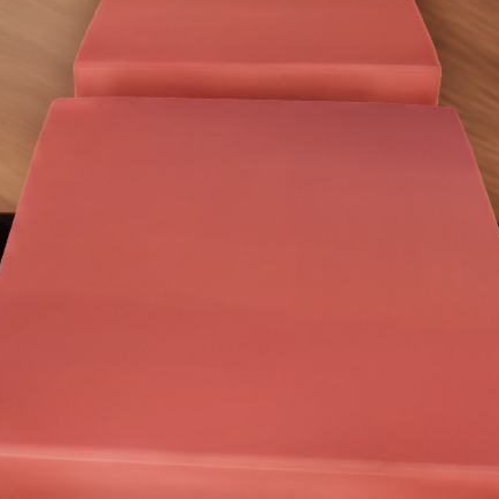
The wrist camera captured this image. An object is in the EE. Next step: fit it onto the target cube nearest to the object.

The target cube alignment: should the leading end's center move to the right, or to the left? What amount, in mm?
0.5 mm right
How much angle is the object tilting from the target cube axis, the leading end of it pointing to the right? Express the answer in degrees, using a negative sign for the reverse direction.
-1
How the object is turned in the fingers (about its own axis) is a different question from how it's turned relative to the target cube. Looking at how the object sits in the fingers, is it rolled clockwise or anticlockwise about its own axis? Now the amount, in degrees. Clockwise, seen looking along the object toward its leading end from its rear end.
0°
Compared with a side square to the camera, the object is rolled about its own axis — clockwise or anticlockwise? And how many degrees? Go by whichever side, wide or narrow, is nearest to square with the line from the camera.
3° clockwise
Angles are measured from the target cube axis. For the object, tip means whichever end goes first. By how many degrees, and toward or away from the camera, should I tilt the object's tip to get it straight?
8 degrees, away from the camera.
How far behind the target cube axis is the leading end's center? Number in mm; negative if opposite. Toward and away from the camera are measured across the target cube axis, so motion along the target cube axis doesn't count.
-0.3
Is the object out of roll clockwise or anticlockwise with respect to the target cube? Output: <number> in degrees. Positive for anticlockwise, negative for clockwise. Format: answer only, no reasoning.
-1
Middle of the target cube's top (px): (248, 225)
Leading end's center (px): (242, 241)
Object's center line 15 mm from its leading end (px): (242, 389)
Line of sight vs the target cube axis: 34°
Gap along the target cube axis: 2.9 mm
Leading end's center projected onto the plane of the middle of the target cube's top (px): (242, 221)
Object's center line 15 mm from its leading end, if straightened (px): (238, 368)
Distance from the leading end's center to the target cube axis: 0.6 mm
